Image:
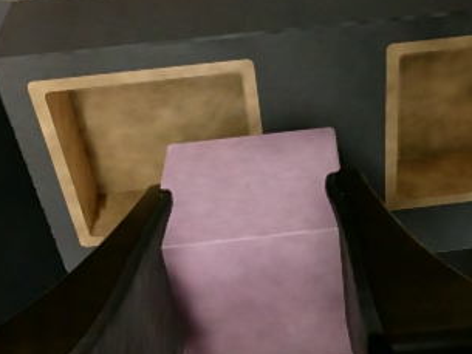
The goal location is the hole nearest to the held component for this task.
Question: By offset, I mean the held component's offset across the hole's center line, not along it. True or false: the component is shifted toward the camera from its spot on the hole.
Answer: False

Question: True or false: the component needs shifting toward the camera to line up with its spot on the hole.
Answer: True

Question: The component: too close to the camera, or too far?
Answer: Too far

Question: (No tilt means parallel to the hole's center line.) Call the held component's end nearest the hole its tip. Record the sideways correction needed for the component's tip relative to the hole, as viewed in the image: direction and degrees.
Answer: Left, 3°

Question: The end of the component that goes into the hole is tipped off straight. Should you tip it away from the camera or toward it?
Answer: toward

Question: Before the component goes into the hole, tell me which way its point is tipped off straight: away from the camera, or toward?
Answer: Away

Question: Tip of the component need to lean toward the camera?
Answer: Yes

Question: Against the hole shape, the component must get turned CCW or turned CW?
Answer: CW

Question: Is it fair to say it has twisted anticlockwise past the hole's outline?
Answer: Yes

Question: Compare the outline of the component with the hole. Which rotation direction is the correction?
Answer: Clockwise

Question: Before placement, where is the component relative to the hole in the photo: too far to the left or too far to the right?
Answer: It's too far to the right.
